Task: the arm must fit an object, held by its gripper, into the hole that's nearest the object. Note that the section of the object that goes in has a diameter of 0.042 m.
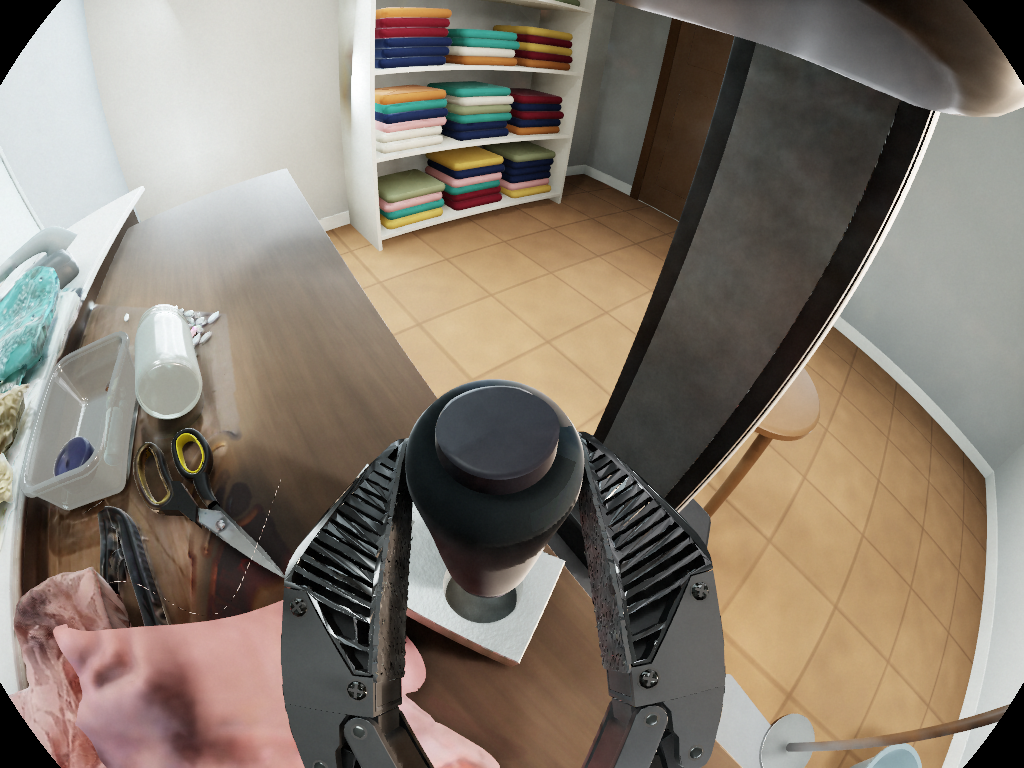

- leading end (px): (487, 564)
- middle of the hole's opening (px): (483, 585)
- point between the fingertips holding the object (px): (491, 432)
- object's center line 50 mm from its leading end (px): (489, 535)
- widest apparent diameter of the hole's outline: 80 px
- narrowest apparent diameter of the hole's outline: 74 px
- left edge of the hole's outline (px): (443, 577)
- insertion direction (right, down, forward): [-0.10, 0.67, 0.74]
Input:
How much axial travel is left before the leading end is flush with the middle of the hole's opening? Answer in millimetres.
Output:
Can't tell exactly from nearly end-on: probably 6 to 30 mm. A side view would settle it.
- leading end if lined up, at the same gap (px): (483, 580)
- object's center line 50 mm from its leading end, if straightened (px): (493, 530)
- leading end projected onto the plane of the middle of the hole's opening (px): (486, 569)
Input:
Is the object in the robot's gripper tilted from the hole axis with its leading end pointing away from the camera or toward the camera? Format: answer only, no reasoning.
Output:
away
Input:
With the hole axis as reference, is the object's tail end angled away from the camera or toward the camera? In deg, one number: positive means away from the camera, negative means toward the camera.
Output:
-3
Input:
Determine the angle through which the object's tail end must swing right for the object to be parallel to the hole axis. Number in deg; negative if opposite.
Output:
2
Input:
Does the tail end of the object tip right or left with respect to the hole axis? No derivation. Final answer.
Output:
left
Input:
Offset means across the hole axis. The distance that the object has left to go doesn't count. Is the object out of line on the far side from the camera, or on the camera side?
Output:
On the far side from the camera, 9 mm.
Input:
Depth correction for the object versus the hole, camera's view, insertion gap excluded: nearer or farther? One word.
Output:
nearer
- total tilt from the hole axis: 3°
